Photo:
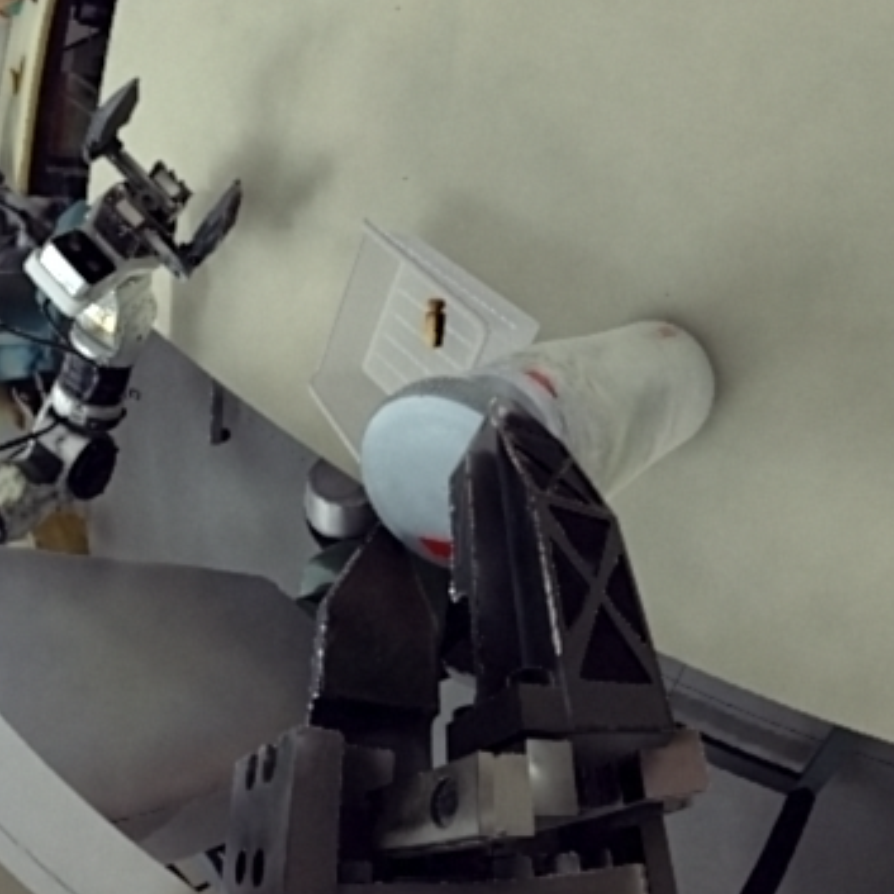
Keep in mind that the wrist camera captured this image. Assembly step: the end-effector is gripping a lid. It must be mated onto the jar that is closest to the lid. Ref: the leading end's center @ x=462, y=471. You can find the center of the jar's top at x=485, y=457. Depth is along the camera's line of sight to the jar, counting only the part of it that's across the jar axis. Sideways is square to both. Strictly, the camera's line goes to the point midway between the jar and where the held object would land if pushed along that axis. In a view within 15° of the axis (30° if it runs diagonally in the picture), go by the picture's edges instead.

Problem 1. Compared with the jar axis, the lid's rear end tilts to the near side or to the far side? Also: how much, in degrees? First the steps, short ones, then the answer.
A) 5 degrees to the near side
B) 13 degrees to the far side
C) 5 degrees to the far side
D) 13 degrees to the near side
Leading end at x=462, y=471
10 mm back along its center line: x=442, y=491
If it were straight, that would be at x=434, y=482
The difference has a component of 2.5 px to the near side
At about 3.0 px/mm, that's 2.5 / 3.0 = 0.8 mm
Its rear end leans asin(0.8 / 10) = 5° that way, so its leading end points to the far side
Final answer: A
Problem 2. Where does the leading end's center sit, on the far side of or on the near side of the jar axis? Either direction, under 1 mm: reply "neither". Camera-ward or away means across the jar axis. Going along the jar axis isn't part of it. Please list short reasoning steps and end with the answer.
Leading end at x=462, y=471, jar at x=485, y=457
Gap along the axis ≈ 7.5 mm
Pushed straight on, it lands at x=481, y=464
Its miss has a component of 5.8 px to the far side
Scale that way ≈ 2.99 px/mm
Offset = 5.8 / 2.99 = 1.9 mm
Final answer: far side
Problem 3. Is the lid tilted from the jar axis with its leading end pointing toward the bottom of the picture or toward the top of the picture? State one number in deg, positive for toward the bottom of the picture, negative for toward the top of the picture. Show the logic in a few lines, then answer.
Leading end at x=462, y=471
10 mm back along its center line: x=442, y=491
If it were straight, that would be at x=434, y=482
The difference has a component of 10.8 px toward the bottom of the picture
At about 4.25 px/mm, that's 10.8 / 4.25 = 2.5 mm
Its rear end leans asin(2.5 / 10) = 14° that way, so its leading end points toward the top of the picture
Final answer: -14
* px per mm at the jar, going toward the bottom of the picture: 3.9
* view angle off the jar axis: 41 degrees
